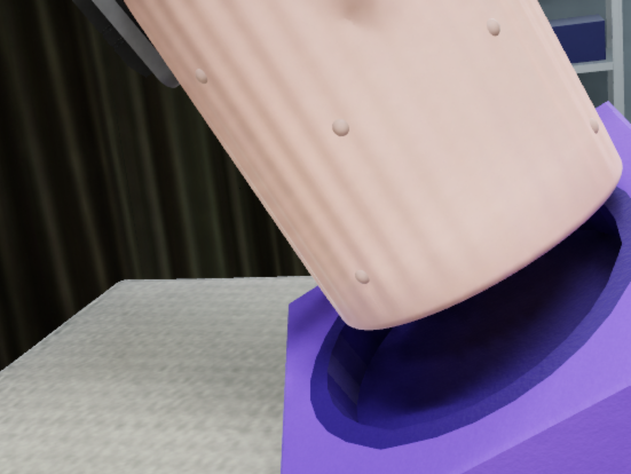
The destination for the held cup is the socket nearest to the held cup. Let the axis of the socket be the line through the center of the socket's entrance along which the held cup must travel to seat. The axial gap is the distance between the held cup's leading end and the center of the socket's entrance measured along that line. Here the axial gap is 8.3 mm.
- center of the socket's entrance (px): [461, 301]
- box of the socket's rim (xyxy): [327, 190, 621, 429]
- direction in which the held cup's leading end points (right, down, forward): [0.54, 0.82, 0.16]
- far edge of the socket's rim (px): [422, 243]
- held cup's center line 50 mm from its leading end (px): [368, 65]
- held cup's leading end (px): [477, 243]
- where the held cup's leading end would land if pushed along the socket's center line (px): [495, 268]
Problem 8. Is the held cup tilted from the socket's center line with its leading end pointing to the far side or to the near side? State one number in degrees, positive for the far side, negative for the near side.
-12
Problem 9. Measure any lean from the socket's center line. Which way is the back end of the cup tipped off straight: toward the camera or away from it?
The back end is tipped away from the camera.
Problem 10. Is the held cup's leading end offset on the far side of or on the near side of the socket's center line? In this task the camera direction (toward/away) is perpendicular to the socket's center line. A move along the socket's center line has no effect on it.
far side
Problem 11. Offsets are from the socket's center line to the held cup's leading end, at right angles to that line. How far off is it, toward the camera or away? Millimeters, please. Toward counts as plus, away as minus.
-3.6 mm
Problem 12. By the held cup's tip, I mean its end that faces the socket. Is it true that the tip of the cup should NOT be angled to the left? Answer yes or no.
yes
